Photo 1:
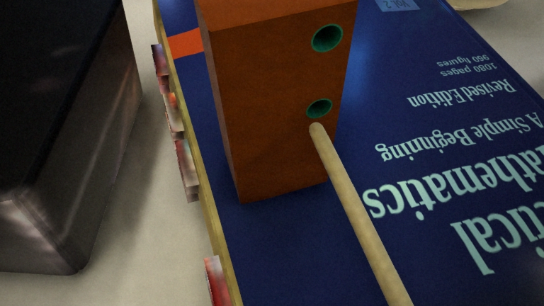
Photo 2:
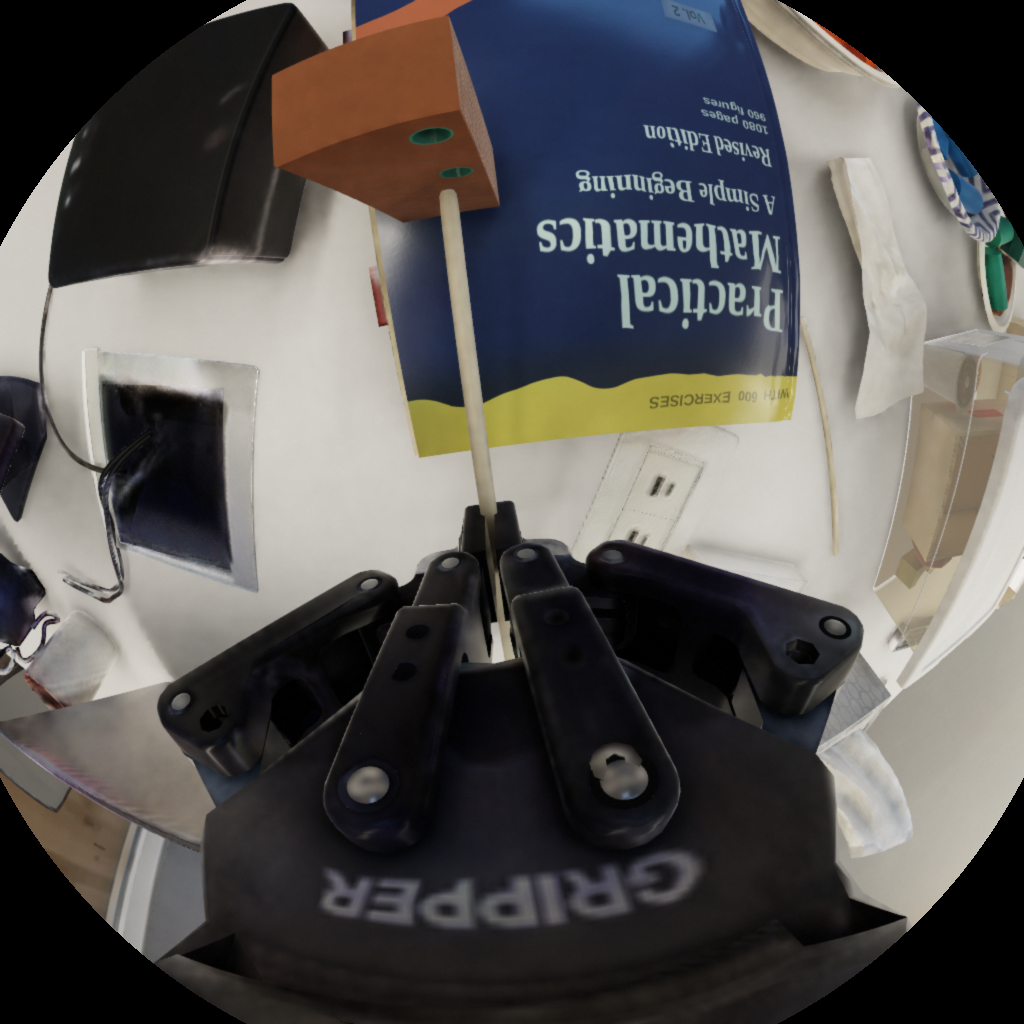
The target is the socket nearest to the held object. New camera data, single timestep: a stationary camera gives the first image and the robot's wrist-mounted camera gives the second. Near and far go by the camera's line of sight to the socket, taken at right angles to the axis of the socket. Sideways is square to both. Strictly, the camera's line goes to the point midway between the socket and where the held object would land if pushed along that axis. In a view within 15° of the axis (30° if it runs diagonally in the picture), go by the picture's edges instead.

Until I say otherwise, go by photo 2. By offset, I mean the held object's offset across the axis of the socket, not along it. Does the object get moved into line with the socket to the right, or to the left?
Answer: right
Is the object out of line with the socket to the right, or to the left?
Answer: left
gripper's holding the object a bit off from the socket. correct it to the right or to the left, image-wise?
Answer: to the right
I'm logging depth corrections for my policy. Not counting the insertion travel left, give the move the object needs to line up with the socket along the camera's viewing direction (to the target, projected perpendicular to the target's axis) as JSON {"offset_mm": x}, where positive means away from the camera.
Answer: {"offset_mm": -2.4}
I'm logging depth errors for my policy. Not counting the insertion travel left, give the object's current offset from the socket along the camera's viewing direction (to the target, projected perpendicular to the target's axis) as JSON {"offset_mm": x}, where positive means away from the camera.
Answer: {"offset_mm": 2.4}
